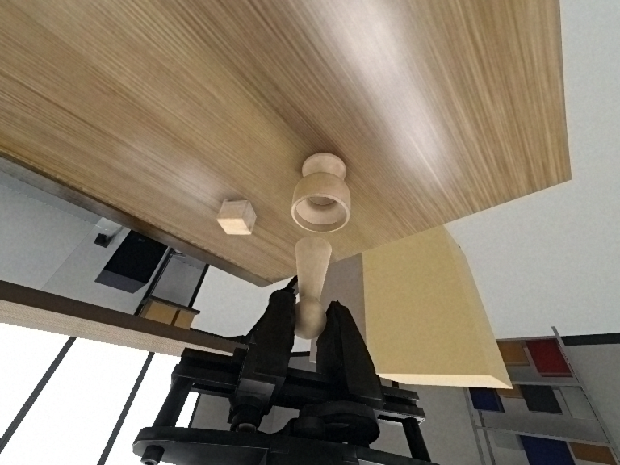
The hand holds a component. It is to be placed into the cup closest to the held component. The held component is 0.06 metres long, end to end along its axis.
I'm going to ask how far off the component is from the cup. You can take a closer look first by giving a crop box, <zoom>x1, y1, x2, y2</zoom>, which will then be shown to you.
<zoom>220, 120, 480, 380</zoom>
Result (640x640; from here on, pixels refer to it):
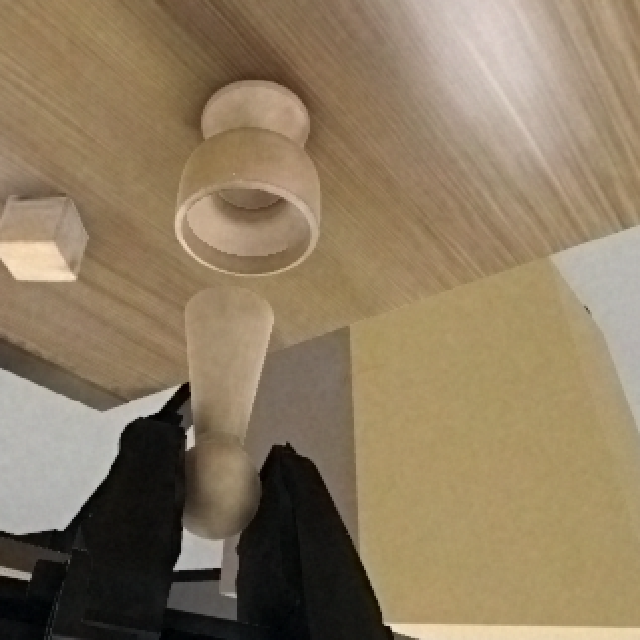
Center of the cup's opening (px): (245, 234)
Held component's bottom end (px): (229, 315)
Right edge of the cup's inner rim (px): (310, 240)
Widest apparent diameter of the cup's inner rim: 129 px
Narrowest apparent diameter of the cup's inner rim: 85 px
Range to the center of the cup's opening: 18.4 cm
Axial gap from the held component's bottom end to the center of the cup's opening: 37 mm
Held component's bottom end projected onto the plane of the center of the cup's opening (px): (239, 218)

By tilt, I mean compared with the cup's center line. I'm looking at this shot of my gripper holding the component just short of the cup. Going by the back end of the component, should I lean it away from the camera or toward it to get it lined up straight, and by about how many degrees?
Away from the camera, 8°

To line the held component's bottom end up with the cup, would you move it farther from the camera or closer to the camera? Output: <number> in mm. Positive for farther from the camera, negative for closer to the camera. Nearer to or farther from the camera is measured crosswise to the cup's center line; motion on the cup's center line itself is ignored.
7
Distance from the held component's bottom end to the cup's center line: 8 mm
